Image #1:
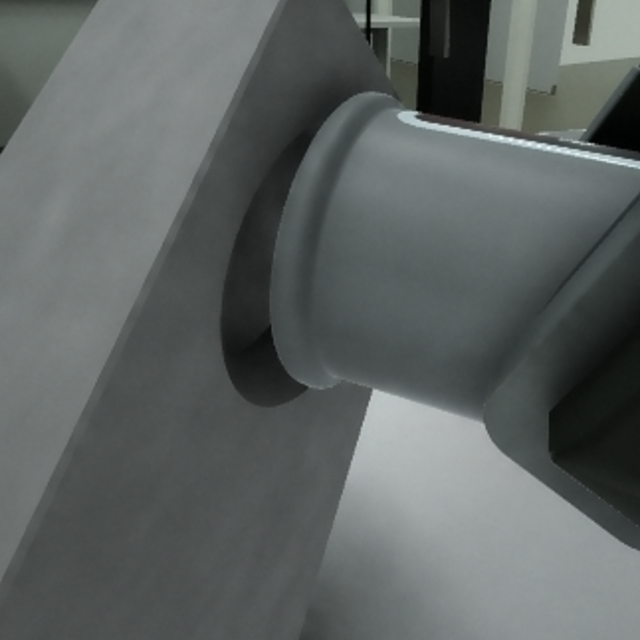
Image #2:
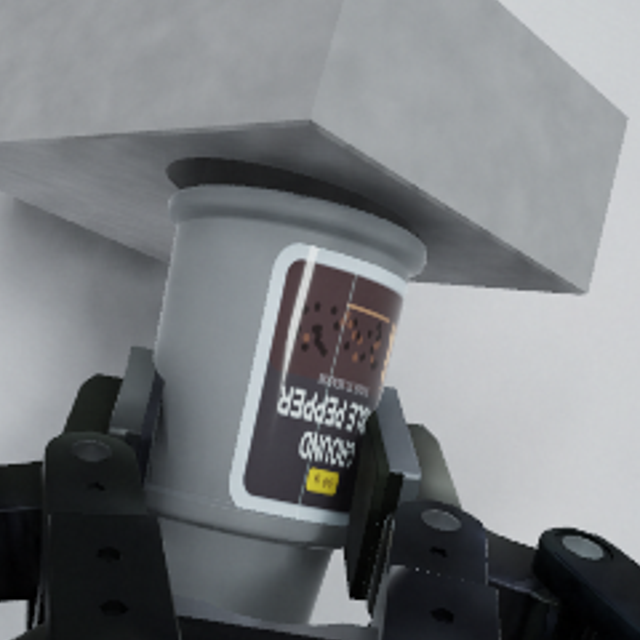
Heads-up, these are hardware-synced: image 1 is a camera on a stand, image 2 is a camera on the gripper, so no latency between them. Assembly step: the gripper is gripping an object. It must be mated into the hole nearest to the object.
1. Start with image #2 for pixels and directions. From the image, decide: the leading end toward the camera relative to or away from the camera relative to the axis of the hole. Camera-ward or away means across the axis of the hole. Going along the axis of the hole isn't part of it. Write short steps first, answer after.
Image #2: leading end at (299,223), hole at (291,208)
Image #1: leading end at (348,230), hole at (325,255)
Let g be the gap along the axis, d the offset away from image #2's camera, and s the offset to the right in image #2
s ≈ 2.0 mm
In image #2 it looks 2.2 mm out along the axis: 0.97 g + 0.24 d = 2.2
In image #1 it looks -4.8 mm across the axis (down is positive): 0.8 d - 0.61 s = -4.8
Solving: g = 3.4 mm, d = -4.5 mm
Answer: toward
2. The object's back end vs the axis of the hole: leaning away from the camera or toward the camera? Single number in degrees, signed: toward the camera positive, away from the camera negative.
-1
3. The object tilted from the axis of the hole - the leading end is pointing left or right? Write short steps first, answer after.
Leading end at (299,223)
50 mm back along its center line: (234,514)
If it were straight, that would be at (218,510)
The difference has a component of 16.6 px right
At about 6.1 px/mm, that's 16.6 / 6.1 = 2.7 mm
Its back end leans asin(2.7 / 50) = 3° that way, so its leading end points left
Answer: left
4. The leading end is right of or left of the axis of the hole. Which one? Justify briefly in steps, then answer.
Leading end at (299,223), hole at (291,208)
Gap along the axis ≈ 3.3 mm
Pushed straight in, it lands at (304,205)
Its miss has a component of 11.8 px right
Scale that way ≈ 5.74 px/mm
Offset = 11.8 / 5.74 = 2.1 mm
Answer: right
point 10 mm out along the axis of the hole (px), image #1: (379,272)
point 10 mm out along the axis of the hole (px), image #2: (276,261)
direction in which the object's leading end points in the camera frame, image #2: [0.22, -0.96, 0.15]
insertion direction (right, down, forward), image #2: [0.27, -0.95, 0.17]
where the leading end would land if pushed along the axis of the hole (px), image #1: (331,226)
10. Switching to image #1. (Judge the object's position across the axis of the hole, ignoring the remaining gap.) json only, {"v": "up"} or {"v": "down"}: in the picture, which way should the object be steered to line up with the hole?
{"v": "down"}
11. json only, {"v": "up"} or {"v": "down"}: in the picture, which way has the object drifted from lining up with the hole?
{"v": "up"}
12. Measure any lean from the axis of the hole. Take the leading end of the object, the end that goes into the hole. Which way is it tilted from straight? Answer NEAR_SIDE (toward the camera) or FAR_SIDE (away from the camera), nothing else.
NEAR_SIDE
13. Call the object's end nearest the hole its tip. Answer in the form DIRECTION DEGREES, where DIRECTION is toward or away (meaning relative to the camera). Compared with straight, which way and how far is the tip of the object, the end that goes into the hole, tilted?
toward 3
